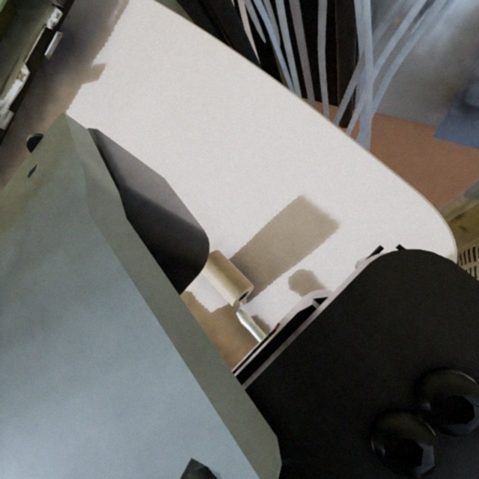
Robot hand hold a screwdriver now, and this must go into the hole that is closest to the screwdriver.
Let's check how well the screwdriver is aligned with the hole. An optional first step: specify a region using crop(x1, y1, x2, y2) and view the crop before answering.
crop(200, 270, 300, 370)
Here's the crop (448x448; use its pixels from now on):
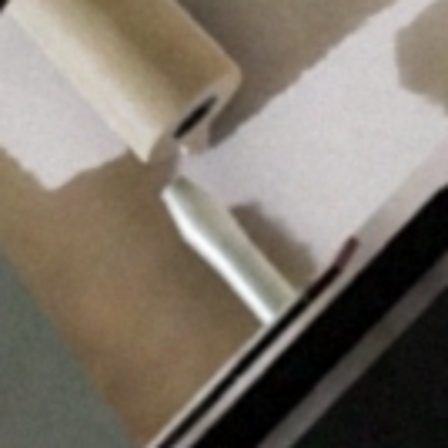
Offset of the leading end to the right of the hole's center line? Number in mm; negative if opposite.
-6.7
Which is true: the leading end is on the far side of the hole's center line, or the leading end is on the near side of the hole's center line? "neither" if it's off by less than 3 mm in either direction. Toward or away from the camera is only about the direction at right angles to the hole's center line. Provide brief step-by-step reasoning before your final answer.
Leading end at [172, 185], hole at [195, 117]
Gap along the axis ≈ 2.5 mm
Pushed straight in, it lands at [157, 168]
Its miss has a component of 10.1 px to the far side
Scale that way ≈ 1.94 px/mm
Offset = 10.1 / 1.94 = 5.2 mm
Answer: Far side
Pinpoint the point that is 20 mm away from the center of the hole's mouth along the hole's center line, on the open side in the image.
[329, 261]
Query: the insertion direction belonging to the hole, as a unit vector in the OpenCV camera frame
[-0.67, -0.65, 0.36]
